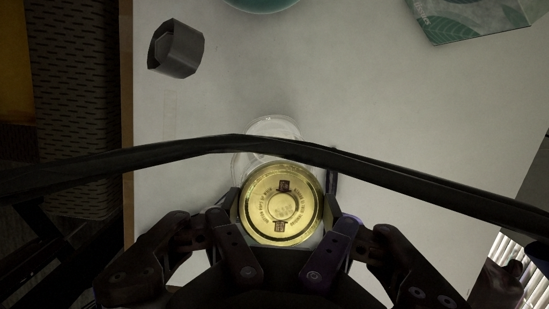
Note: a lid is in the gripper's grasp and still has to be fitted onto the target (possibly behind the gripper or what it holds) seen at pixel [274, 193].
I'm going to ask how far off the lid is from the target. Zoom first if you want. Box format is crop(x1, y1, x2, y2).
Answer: crop(240, 120, 370, 250)
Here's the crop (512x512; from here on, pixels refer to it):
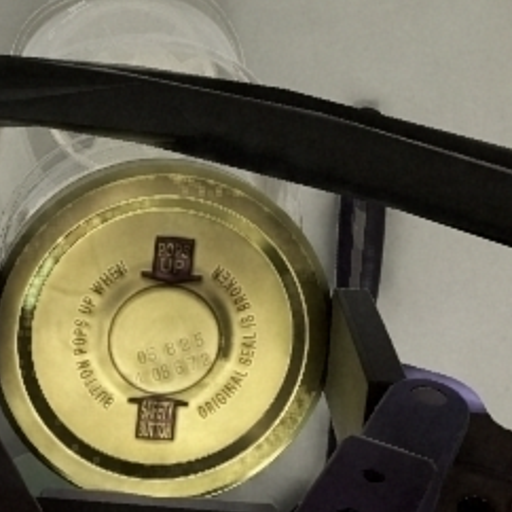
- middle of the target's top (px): [136, 290]
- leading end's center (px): [158, 324]
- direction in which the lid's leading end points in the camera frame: [-0.09, -0.10, 0.99]
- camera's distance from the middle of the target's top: 20.3 cm
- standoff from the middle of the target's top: 10 mm
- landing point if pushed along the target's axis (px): [156, 301]
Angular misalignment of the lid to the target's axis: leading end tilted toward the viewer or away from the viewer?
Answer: away
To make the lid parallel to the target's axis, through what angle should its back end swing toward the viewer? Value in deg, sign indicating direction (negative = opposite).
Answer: -11
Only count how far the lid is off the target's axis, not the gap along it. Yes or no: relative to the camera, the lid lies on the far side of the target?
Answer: Yes
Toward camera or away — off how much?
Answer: 3 mm away from the camera.
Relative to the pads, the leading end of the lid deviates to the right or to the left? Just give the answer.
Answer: left
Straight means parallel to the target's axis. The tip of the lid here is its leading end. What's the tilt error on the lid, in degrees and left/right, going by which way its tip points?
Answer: 5° left
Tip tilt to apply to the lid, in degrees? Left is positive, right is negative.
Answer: -5°
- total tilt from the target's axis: 12 degrees
